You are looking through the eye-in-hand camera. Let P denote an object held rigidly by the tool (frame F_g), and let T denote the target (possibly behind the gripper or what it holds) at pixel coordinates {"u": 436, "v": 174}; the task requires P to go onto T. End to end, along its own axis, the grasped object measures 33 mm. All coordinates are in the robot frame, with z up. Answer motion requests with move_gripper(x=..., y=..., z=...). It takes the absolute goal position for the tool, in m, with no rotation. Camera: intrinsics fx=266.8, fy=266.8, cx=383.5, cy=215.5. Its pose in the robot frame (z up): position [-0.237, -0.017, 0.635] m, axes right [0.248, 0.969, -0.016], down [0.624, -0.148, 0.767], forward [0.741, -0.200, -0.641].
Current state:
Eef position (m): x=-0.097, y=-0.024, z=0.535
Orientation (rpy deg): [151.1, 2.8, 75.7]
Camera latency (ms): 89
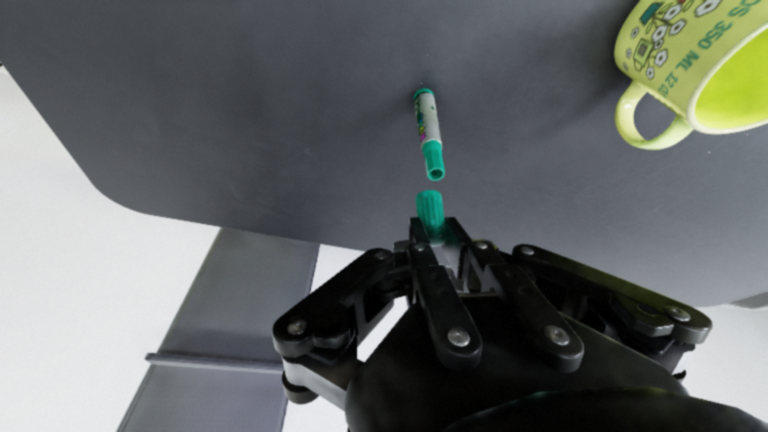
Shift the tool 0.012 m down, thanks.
move_gripper(x=-0.097, y=-0.024, z=0.523)
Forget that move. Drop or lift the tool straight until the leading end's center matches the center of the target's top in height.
move_gripper(x=-0.097, y=-0.024, z=0.509)
